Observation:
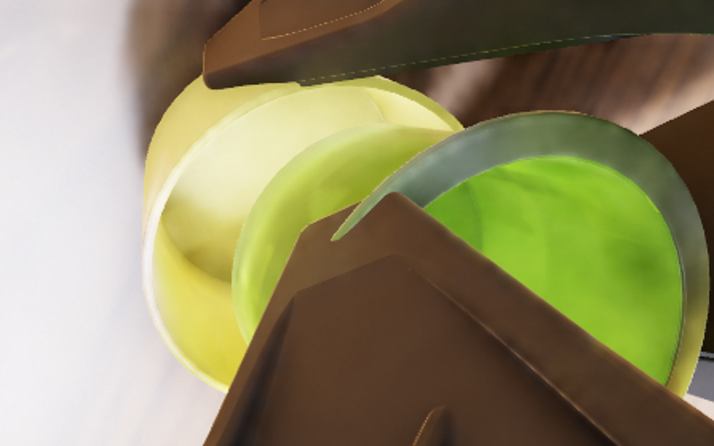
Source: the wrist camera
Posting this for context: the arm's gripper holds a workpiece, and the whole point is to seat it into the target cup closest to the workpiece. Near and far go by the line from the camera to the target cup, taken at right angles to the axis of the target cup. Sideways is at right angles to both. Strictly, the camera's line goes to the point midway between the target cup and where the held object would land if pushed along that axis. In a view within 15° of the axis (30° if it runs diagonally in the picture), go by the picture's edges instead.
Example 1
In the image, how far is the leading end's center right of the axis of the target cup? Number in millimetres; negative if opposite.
3.5
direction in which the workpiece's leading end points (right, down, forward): [-0.50, -0.37, 0.78]
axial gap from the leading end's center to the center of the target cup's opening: 6.9 mm
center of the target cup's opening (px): (329, 255)
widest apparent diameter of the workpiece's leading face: 289 px
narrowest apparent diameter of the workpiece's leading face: 239 px
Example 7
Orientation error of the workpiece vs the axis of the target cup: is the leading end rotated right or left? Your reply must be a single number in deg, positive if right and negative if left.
-10.4
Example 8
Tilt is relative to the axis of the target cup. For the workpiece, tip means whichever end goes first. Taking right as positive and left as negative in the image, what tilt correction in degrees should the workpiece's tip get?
10.4°
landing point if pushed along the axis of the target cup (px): (349, 241)
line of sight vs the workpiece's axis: 34.6 deg
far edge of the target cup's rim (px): (405, 363)
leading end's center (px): (366, 264)
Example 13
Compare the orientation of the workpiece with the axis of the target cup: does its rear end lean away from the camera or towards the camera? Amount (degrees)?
towards, 2.1 deg
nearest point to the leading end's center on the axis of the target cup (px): (344, 279)
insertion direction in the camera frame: [-0.37, -0.51, 0.78]
